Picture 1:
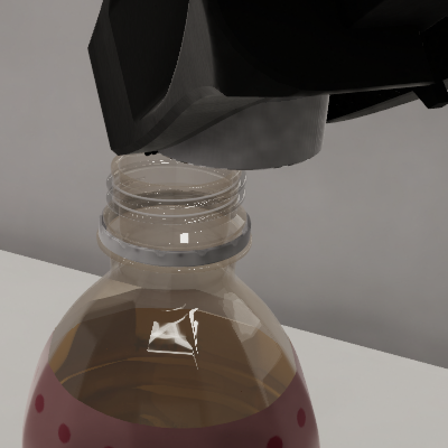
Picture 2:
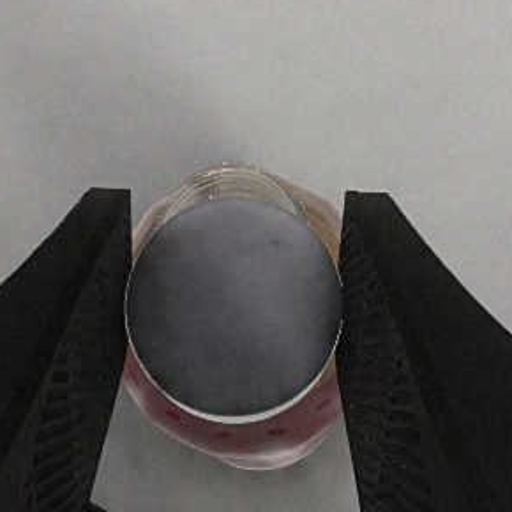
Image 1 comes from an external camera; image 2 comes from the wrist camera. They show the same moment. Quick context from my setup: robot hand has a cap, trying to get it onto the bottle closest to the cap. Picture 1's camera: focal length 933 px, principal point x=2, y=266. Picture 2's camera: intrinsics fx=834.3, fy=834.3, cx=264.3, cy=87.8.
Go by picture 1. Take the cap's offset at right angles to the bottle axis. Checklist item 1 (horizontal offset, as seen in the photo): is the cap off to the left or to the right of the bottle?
Right
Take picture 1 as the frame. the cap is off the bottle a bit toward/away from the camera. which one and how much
toward, 12.7 mm
